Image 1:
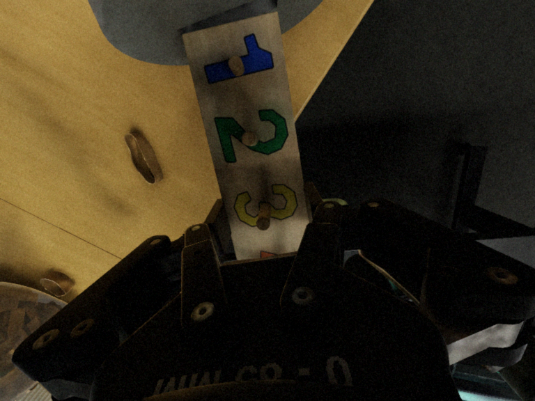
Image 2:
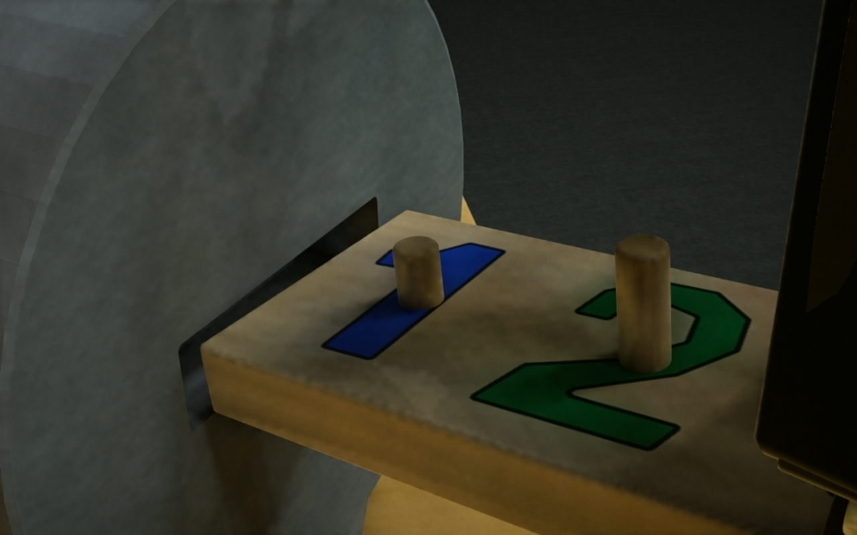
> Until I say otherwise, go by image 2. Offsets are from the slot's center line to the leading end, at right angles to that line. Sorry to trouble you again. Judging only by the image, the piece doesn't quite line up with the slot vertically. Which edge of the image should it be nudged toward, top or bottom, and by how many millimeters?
Bottom, 1 mm
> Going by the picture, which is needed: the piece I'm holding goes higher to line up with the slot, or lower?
lower
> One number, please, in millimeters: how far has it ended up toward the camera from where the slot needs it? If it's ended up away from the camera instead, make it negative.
+2 mm
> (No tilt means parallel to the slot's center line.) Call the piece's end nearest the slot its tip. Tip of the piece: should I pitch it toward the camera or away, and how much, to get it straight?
Toward, 8°
